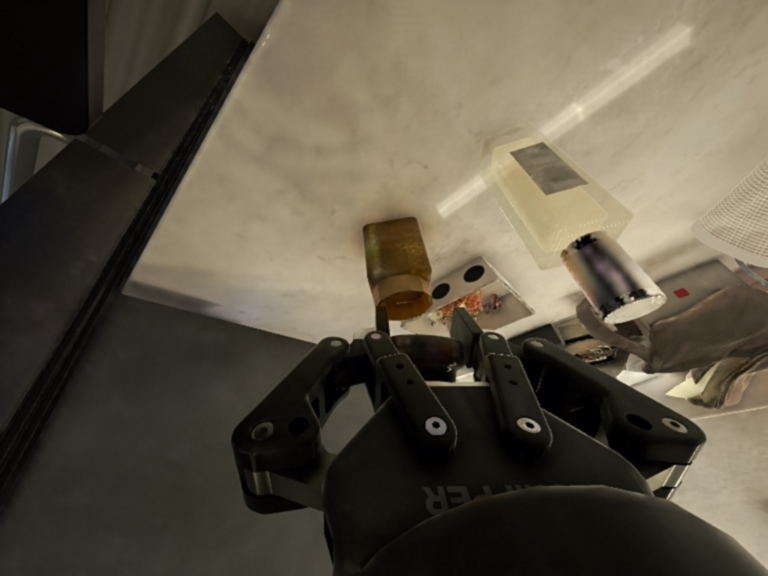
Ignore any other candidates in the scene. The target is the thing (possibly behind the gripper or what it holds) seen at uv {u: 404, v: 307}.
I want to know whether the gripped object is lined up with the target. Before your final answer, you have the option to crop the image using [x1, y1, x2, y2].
[330, 260, 470, 400]
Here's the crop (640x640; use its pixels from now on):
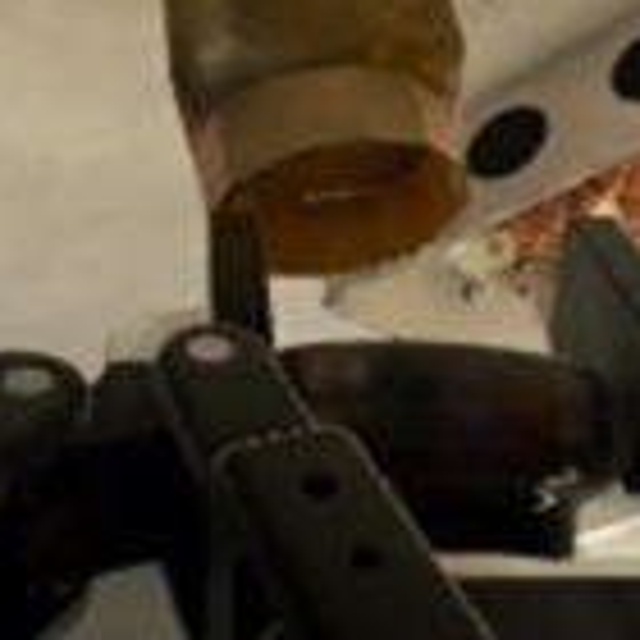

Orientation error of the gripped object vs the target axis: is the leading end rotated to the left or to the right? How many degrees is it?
14° right

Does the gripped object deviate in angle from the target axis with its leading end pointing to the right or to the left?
right

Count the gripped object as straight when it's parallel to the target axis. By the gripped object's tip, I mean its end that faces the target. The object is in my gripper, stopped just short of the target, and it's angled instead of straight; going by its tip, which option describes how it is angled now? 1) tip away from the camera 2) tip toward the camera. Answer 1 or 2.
2

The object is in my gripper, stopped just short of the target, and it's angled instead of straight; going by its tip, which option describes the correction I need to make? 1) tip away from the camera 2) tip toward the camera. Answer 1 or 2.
1

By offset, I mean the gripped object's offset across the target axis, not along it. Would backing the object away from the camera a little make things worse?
No

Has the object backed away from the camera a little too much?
No

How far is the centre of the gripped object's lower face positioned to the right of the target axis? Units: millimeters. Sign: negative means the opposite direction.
+6.5

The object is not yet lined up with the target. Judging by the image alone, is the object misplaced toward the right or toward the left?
Toward the right
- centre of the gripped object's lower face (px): (424, 368)
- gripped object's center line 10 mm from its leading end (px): (424, 447)
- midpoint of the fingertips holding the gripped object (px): (399, 268)
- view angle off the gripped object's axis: 80°
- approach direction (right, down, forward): [-0.14, -0.81, 0.57]
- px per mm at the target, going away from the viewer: 3.4

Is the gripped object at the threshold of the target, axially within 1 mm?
no
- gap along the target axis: 27.1 mm
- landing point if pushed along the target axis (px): (381, 192)
